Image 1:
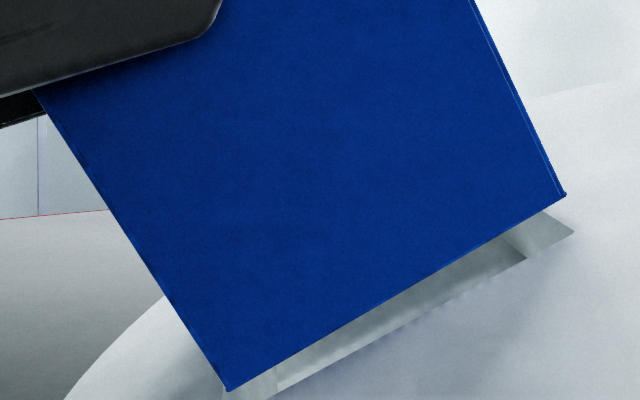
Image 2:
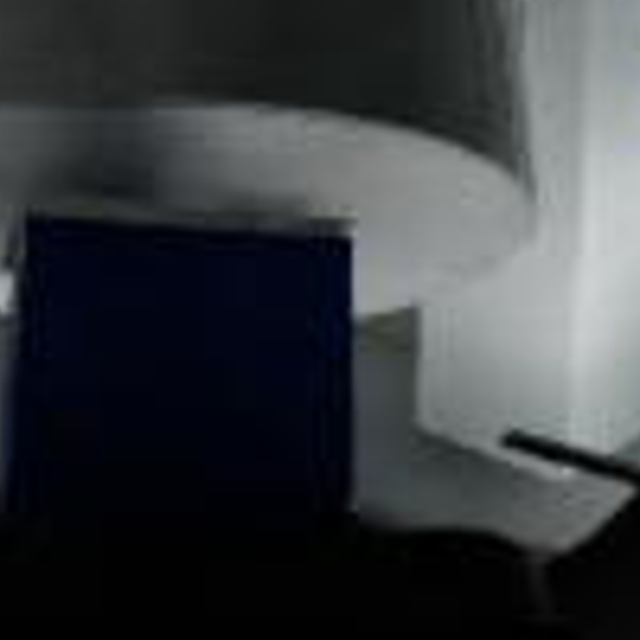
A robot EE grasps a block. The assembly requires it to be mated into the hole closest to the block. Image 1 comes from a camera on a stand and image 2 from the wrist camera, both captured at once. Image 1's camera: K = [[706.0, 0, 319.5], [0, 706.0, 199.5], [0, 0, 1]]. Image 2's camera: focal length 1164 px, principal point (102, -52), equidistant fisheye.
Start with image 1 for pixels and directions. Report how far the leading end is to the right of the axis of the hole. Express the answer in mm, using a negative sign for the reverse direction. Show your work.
Leading end at (360, 245), hole at (365, 264)
Gap along the axis ≈ 2.6 mm
Pushed straight in, it lands at (369, 260)
Its miss has a component of 5.0 px to the right
Scale that way ≈ 7.03 px/mm
Offset = 5.0 / 7.03 = 0.7 mm
Final answer: 0.7
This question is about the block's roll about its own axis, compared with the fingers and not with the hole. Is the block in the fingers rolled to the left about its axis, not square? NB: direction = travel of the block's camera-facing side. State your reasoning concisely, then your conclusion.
Across its leading end, its midline runs from (225, 323) to (494, 167)
Square in the fingers, that would run from (227, 332) to (482, 165)
So it's rolled about 10° to the left
Final answer: yes
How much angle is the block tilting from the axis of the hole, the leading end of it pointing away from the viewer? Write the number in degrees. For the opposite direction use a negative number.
-1
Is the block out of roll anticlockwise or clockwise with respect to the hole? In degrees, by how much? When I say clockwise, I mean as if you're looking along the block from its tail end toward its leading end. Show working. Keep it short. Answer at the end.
Across its leading end, its midline runs from (225, 323) to (494, 167)
Matched to the hole, that would run from (225, 319) to (498, 169)
So it's rolled about 4° anticlockwise
Final answer: anticlockwise, 4 deg
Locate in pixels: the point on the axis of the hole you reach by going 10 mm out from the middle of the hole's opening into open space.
(332, 205)
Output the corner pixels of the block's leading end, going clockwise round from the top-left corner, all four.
(223, 277), (446, 149), (569, 195), (227, 395)
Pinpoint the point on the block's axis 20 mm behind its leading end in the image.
(292, 122)
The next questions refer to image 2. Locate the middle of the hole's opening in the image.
(161, 251)
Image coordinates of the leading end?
(164, 269)
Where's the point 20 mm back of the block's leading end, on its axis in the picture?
(160, 400)
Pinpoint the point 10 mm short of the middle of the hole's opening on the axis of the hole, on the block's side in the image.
(158, 315)
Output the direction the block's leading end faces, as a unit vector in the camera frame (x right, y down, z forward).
[0.05, -0.85, 0.52]
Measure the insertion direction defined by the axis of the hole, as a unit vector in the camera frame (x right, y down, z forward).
[0.06, -0.85, 0.52]
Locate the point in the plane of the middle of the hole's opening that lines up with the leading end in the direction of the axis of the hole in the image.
(165, 252)
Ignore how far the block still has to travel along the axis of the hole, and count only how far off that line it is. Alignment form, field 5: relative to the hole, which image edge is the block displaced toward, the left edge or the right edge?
Right edge
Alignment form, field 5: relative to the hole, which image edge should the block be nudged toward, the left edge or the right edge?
Left edge
